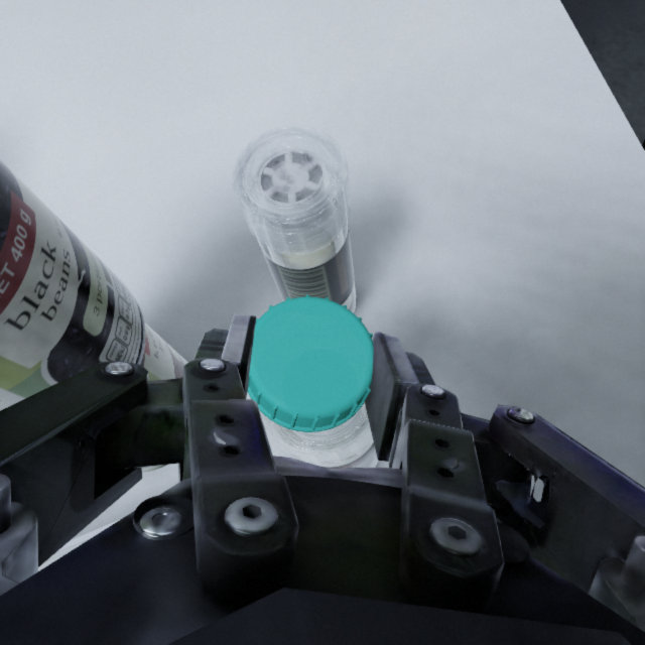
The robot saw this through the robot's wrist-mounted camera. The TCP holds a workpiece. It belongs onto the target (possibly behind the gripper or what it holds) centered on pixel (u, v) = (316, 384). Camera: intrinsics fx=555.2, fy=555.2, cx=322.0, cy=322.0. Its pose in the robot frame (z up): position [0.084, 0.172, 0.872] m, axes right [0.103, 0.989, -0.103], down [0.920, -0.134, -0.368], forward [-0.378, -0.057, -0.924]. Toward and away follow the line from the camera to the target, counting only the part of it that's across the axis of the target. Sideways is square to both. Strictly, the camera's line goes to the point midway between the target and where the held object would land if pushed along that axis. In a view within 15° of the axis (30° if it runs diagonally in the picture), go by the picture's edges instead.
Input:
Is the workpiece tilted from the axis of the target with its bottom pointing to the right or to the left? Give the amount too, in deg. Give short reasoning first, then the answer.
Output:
Bottom at (307, 367)
10 mm back along its center line: (311, 354)
If it were straight, that would be at (303, 357)
The difference has a component of 8.5 px to the right
At about 3.43 px/mm, that's 8.5 / 3.43 = 2.5 mm
Its tail end leans asin(2.5 / 10) = 14° that way, so its bottom points to the left
Final answer: left, 14 degrees
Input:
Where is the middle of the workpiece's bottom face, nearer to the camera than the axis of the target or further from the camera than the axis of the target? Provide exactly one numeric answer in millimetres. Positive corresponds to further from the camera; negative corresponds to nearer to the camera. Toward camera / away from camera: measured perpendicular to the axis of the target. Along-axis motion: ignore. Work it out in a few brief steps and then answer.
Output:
Bottom at (307, 367), target at (316, 384)
Gap along the axis ≈ 19.3 mm
Pushed straight on, it lands at (315, 383)
Its miss has a component of 1.2 px further from the camera
Scale that way ≈ 2.83 px/mm
Offset = 1.2 / 2.83 = 0.4 mm
Final answer: 0.4
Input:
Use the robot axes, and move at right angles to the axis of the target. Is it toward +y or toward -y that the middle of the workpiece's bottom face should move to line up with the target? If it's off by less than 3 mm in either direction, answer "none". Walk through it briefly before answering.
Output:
Move to the right ≈ 0.4 mm, along [-0.29, 0.96, 0.00]
Move further from the camera ≈ -0.4 mm, along [-0.96, -0.29, 0.00]
y: 0.4 × 0.96 + -0.4 × -0.29 = 0.5 mm
Final answer: none
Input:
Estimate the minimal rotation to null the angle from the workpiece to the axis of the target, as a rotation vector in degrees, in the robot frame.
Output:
[14, 3, 0]
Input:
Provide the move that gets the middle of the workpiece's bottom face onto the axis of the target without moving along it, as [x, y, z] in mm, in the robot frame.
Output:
[0.3, 0.5, 0.0]
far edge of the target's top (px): (291, 325)
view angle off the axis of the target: 17 degrees
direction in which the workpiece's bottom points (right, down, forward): [-0.14, 0.44, 0.89]
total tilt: 14 degrees
